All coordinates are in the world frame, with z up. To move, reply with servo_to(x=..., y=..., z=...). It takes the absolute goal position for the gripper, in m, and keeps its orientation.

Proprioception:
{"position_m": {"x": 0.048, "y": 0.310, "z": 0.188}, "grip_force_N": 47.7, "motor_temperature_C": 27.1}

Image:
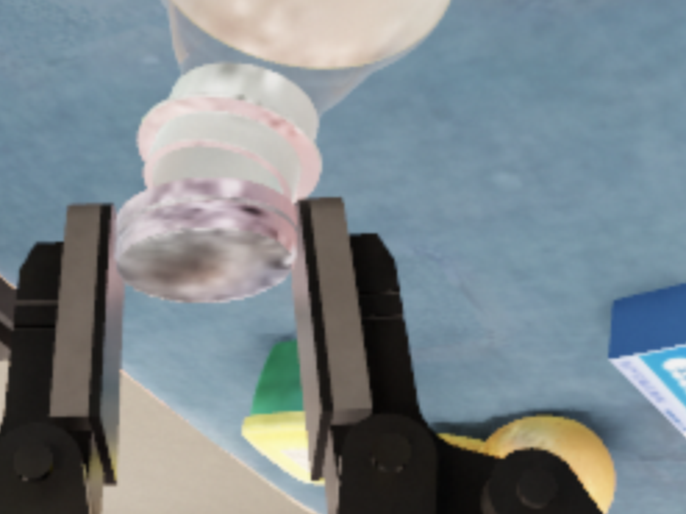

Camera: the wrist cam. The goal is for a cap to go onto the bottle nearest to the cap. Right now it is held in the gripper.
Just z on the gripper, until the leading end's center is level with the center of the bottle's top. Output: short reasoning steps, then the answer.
Now at {"x": 0.048, "y": 0.310, "z": 0.188}
Move by {"x": 0.000, "y": 0.000, "z": -0.009}
x: 0.048 + 0.000 = 0.048
y: 0.310 + 0.000 = 0.310
z: 0.188 - 0.009 = 0.179
Final answer: servo_to(x=0.048, y=0.310, z=0.179)
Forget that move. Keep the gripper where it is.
servo_to(x=0.048, y=0.310, z=0.188)
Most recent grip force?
47.7 N
